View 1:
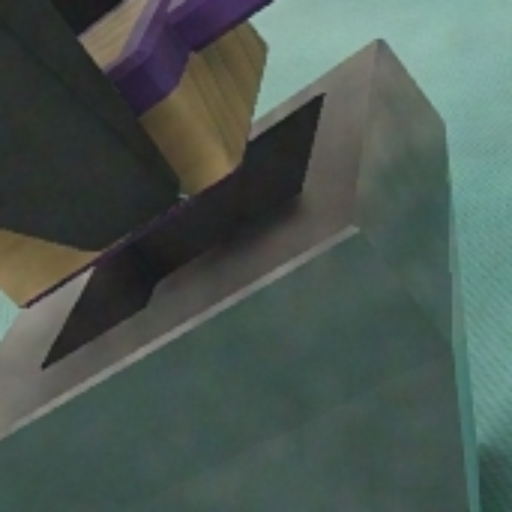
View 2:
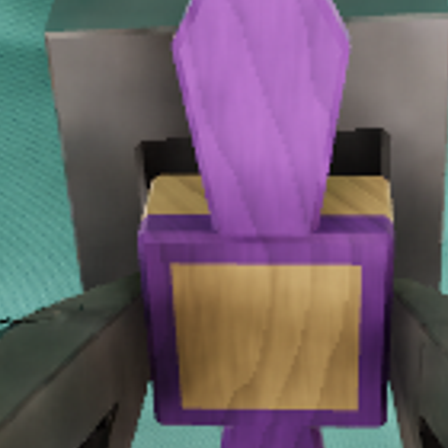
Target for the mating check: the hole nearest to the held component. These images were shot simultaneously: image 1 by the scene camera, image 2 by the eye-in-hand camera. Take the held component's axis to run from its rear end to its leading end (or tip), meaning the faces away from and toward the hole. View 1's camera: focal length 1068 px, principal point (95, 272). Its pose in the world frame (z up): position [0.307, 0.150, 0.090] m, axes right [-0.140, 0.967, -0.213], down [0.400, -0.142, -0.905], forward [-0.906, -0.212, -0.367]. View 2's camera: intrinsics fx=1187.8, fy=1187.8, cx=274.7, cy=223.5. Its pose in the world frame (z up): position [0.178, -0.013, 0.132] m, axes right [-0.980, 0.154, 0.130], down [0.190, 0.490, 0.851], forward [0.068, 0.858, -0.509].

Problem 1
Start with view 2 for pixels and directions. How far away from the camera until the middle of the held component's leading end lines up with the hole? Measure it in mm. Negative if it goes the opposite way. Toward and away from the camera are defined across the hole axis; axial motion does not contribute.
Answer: -0.1

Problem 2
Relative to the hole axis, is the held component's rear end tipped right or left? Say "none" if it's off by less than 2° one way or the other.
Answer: left

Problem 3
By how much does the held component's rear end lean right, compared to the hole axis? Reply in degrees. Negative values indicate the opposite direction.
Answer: -5

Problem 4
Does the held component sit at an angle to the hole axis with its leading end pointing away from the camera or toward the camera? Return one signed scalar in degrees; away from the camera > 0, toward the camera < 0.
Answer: -1

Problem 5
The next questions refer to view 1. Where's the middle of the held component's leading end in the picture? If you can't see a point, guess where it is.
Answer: (151, 178)

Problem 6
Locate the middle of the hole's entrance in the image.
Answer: (188, 225)

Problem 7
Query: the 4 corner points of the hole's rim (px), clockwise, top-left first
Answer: (114, 231), (326, 89), (296, 215), (36, 374)

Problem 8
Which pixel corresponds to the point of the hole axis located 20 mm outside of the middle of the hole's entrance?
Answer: (77, 91)

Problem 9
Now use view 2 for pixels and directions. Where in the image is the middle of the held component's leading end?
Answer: (272, 269)

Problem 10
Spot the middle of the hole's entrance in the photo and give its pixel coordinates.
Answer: (267, 242)

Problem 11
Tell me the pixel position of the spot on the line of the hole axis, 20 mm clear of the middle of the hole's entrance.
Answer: (273, 325)

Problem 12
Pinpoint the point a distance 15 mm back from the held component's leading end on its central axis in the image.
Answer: (267, 336)

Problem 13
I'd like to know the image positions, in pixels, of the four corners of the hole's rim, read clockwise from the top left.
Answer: (133, 140), (391, 127), (387, 333), (156, 345)

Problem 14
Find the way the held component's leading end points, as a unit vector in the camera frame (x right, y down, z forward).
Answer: [0.04, -0.54, 0.84]

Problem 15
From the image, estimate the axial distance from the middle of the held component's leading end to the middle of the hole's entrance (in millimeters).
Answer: 6.9 mm

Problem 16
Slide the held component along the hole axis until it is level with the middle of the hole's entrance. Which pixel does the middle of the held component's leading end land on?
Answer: (270, 242)

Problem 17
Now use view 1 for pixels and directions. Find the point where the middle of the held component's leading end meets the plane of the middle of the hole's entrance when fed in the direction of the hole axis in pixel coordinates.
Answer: (189, 223)
